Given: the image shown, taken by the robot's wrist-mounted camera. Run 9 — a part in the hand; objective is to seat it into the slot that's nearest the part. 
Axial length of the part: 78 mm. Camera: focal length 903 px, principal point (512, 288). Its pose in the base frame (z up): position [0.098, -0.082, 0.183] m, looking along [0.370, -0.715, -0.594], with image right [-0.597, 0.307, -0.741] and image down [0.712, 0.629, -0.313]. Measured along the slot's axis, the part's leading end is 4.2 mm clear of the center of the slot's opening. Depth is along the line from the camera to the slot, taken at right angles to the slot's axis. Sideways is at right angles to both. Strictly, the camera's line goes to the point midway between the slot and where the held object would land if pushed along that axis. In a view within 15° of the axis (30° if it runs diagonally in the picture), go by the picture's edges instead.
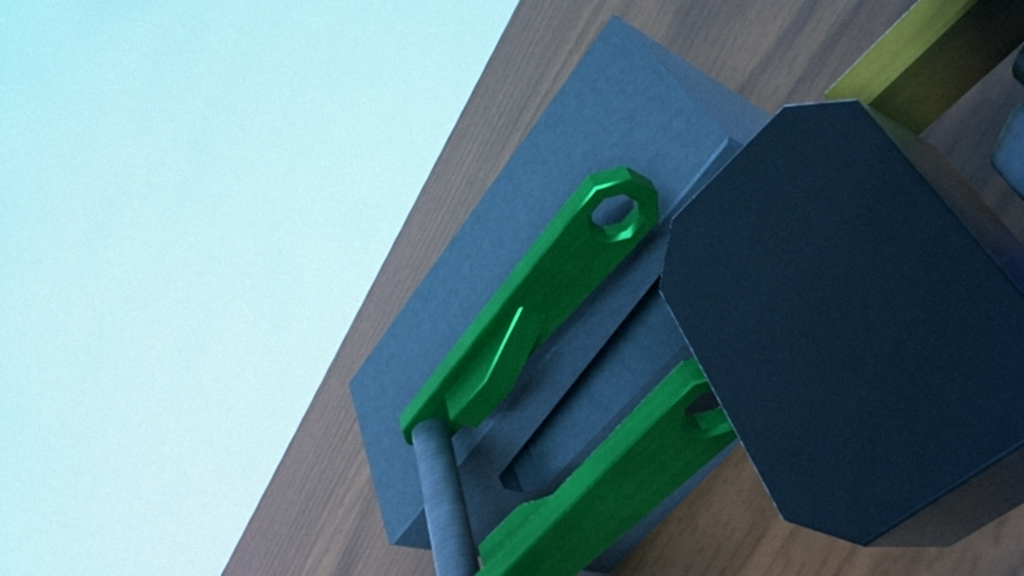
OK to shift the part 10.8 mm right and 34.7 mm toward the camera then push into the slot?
Not yet. That move goes the wrong way. Swing the part's rear end 5 degrees right, pivoting on its leading end. Shift the part 10.8 mm right and 34.7 mm away from the camera. Then slide it straight in.
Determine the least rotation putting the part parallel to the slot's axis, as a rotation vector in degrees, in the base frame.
[-4, 0, 4]
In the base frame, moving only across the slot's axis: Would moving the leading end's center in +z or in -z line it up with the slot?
-z
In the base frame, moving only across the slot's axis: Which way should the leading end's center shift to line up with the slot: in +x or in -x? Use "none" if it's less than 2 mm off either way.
+x
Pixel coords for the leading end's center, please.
(514, 313)
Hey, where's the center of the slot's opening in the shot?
(613, 379)
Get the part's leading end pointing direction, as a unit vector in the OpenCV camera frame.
[-0.22, -0.65, 0.73]
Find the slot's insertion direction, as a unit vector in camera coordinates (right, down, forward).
[-0.31, -0.63, 0.71]
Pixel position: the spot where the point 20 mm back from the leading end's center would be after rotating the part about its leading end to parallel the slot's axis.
(553, 395)
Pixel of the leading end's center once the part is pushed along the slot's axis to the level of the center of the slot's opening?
(507, 298)
